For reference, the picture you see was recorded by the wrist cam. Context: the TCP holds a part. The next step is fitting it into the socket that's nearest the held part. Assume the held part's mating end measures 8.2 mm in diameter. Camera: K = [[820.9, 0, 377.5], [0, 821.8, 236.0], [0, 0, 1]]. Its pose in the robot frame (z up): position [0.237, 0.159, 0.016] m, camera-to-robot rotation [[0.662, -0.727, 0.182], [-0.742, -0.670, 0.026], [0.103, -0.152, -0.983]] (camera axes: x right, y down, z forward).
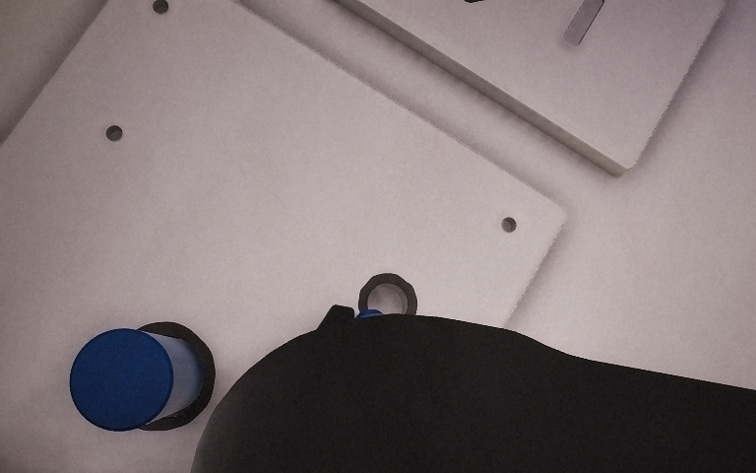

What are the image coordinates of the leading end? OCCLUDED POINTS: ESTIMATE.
(370, 328)

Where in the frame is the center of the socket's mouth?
(388, 303)

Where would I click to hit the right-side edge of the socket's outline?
(408, 303)

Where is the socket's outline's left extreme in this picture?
(367, 303)

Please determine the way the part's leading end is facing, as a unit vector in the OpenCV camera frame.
[-0.07, -0.06, 1.00]

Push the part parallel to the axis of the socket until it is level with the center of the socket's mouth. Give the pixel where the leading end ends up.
(370, 328)

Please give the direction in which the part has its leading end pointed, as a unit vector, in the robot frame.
[0.18, 0.12, -0.98]

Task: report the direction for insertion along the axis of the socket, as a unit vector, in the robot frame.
[0.00, 0.00, -1.00]

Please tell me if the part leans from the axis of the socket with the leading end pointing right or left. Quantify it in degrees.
Unclear from this view: probably between 34.0° left and 10.0° right. I'd look again from closer, or from another side.

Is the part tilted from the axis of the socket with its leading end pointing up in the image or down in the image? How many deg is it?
Can't tell exactly from this view: probably between 47.0° up and 3.0° up. A closer look or another angle would help.

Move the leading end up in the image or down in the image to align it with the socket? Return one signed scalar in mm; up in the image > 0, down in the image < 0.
5

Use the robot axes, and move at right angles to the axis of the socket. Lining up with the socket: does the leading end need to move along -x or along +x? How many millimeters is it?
+x, 7 mm
